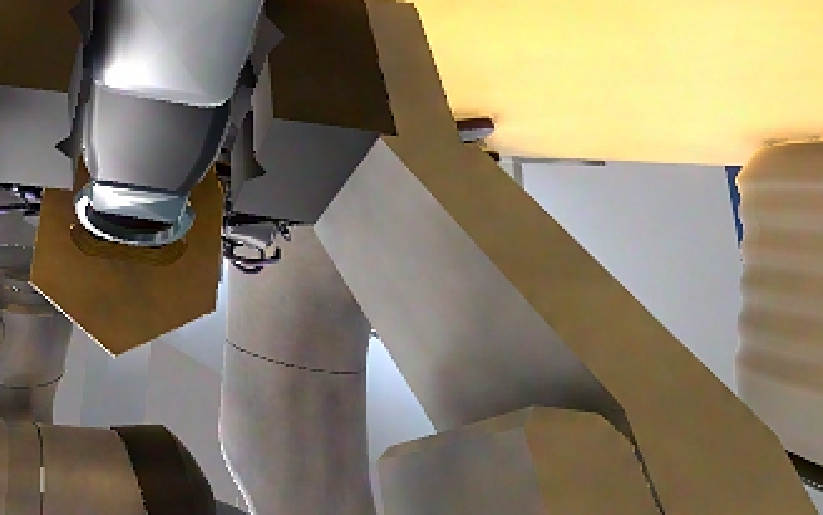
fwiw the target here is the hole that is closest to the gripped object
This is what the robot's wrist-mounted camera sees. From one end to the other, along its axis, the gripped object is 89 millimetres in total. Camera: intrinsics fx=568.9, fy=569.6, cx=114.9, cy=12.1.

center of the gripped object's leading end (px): [128, 239]
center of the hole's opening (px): [128, 238]
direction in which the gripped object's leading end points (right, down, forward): [-0.06, 0.68, 0.73]
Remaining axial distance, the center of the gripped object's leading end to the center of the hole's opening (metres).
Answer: Unclear when looking along the axis: about 0.0000 to 0.0100 m. A side view would settle it.
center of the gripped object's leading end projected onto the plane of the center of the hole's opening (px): [128, 237]
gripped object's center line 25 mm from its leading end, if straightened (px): [127, 254]
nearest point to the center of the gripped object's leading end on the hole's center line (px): [127, 239]
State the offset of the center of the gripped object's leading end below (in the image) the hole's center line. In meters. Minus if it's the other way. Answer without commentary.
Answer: -0.0001
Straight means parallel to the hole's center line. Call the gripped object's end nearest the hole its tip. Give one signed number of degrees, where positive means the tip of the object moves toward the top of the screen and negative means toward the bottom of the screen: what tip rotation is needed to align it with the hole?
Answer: 26
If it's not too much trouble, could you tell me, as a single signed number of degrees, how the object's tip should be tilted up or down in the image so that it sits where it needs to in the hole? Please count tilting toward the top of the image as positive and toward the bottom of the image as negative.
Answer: +26°
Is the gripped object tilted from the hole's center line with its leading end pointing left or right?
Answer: left
